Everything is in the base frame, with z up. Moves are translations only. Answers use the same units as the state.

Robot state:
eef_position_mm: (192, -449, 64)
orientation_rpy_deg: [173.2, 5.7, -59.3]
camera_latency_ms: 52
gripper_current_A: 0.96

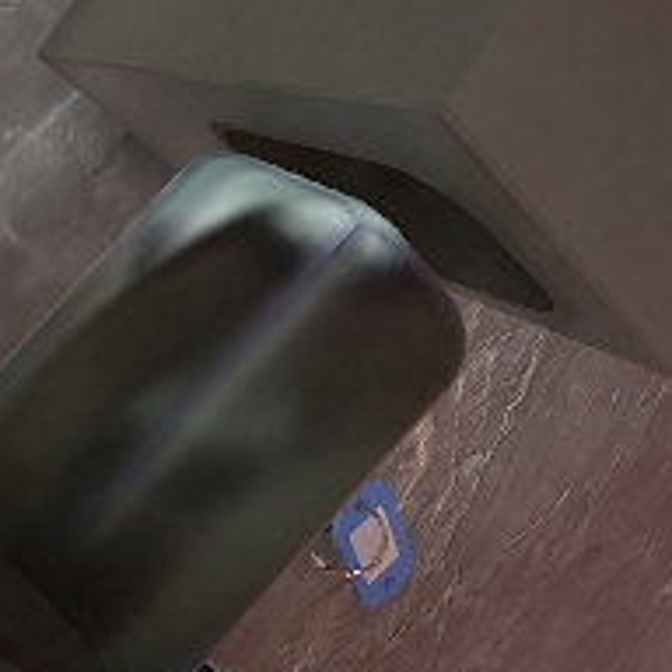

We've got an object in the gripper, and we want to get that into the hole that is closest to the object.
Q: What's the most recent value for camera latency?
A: 52 ms
